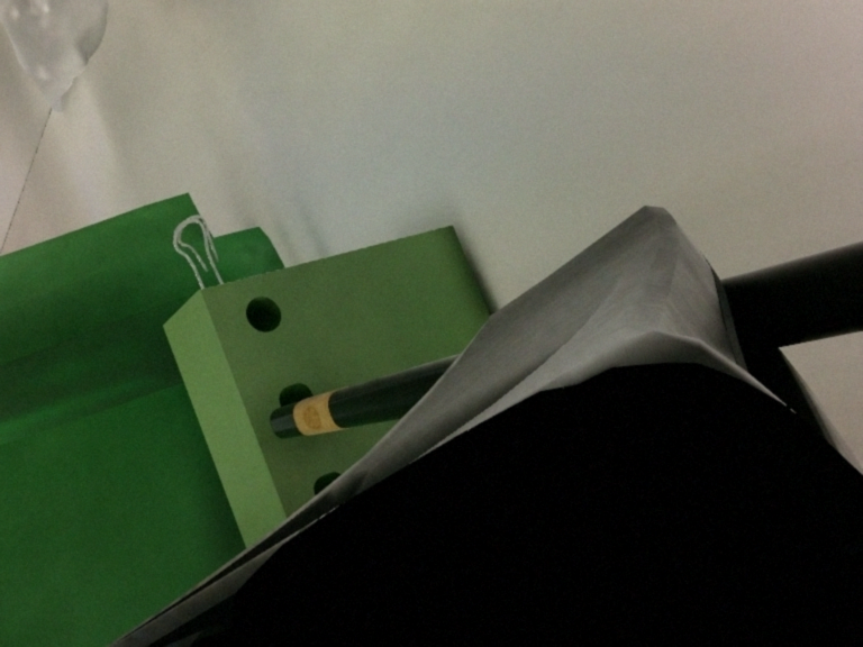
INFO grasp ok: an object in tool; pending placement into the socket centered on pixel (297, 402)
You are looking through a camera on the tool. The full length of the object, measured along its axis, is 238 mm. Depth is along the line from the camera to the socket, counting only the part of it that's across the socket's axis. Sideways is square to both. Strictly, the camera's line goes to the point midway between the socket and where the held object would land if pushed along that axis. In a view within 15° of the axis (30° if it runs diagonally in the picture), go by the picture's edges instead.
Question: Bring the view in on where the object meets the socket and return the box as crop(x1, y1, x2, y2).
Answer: crop(140, 340, 330, 530)
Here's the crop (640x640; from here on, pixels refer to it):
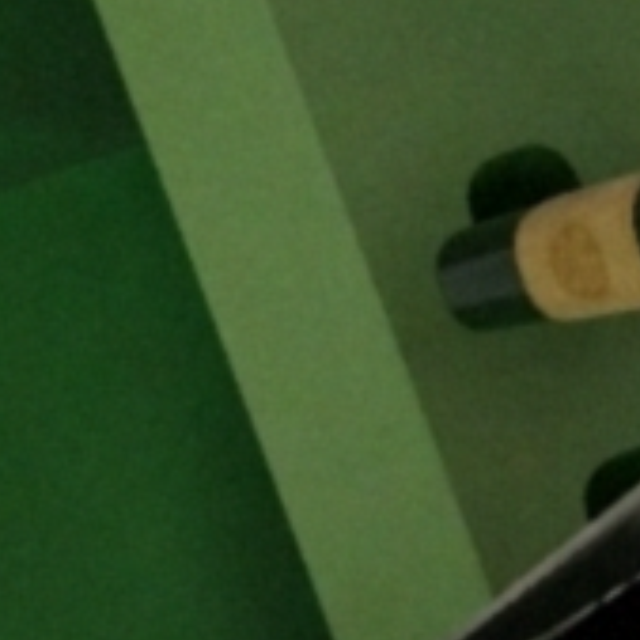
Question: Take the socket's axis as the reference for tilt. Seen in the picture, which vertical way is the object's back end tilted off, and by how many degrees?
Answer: Down, 4°
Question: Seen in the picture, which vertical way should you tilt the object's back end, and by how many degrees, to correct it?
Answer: Up, 4°
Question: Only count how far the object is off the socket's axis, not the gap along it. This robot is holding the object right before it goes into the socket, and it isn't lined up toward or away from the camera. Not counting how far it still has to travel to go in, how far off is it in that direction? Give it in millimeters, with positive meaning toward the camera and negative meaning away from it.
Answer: +8.9 mm
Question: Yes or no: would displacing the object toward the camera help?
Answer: No
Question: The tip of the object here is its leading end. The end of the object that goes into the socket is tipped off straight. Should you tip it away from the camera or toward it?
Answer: toward
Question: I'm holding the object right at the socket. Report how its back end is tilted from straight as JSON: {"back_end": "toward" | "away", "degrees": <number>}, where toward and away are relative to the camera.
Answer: {"back_end": "toward", "degrees": 8}
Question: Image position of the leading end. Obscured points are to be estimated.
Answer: (487, 276)
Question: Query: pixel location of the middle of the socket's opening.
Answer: (530, 209)
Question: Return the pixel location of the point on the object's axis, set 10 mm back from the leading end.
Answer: (536, 264)
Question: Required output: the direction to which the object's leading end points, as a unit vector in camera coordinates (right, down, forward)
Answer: [-0.44, 0.17, 0.88]
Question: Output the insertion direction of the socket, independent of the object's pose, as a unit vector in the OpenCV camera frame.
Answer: [-0.52, 0.28, 0.81]
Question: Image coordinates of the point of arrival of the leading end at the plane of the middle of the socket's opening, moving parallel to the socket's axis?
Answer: (435, 300)
